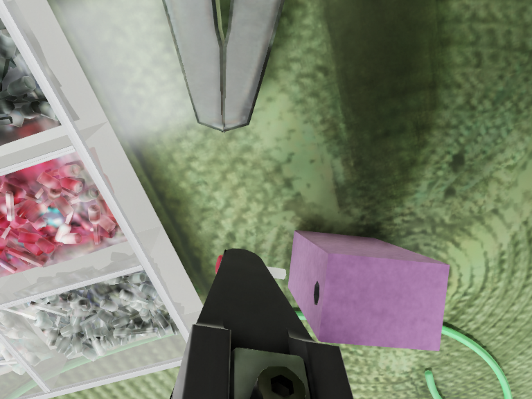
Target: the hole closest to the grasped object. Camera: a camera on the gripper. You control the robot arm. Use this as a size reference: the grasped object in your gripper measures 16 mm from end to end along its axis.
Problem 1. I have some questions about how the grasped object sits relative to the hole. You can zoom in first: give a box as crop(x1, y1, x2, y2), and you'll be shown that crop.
crop(180, 190, 360, 370)
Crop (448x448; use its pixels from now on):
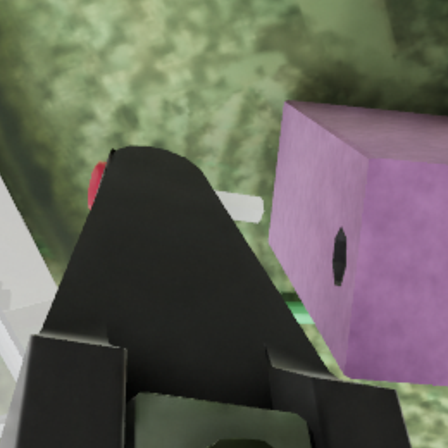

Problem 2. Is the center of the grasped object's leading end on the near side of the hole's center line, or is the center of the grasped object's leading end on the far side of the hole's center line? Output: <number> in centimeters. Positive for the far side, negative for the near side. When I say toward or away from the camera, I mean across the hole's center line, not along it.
-0.23

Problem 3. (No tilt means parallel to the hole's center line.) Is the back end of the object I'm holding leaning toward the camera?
Yes.

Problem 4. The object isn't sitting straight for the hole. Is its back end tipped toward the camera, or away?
Toward

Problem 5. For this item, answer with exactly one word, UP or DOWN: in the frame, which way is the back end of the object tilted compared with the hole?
UP

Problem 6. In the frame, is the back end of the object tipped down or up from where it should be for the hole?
up

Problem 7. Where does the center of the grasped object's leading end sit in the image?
(260, 211)

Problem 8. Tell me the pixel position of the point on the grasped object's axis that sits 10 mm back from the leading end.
(153, 196)

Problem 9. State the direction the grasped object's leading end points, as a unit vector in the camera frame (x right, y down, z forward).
[0.94, 0.19, 0.28]

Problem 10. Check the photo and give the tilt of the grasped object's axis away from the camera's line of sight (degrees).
70

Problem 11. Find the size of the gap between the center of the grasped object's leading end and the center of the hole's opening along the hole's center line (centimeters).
0.81

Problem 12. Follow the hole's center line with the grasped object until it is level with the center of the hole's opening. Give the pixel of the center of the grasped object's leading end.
(347, 219)
